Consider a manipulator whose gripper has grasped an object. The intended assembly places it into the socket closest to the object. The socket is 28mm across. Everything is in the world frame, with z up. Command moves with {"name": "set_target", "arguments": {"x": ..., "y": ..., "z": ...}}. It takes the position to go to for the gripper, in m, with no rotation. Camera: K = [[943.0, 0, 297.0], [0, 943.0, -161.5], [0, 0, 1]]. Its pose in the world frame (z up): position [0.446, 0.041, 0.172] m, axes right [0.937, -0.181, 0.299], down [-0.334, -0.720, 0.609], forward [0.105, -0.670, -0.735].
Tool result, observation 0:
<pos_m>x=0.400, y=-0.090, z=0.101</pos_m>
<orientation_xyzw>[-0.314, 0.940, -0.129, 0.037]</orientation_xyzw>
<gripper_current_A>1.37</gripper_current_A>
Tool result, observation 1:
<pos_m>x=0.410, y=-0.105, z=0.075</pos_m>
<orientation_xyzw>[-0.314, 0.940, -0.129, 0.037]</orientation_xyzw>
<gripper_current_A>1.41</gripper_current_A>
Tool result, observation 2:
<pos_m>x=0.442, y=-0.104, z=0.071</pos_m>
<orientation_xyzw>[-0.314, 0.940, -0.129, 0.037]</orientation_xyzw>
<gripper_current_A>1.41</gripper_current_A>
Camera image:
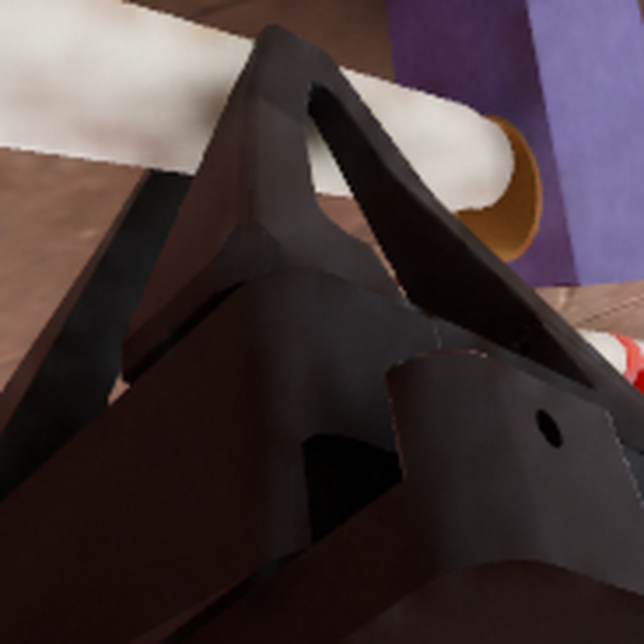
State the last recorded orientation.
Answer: [-0.314, 0.940, -0.129, 0.037]

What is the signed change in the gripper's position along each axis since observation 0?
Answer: x=0.042, y=-0.014, z=-0.030

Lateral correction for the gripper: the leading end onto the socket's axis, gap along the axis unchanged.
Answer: {"name": "set_target", "arguments": {"x": 0.440, "y": -0.107, "z": 0.075}}
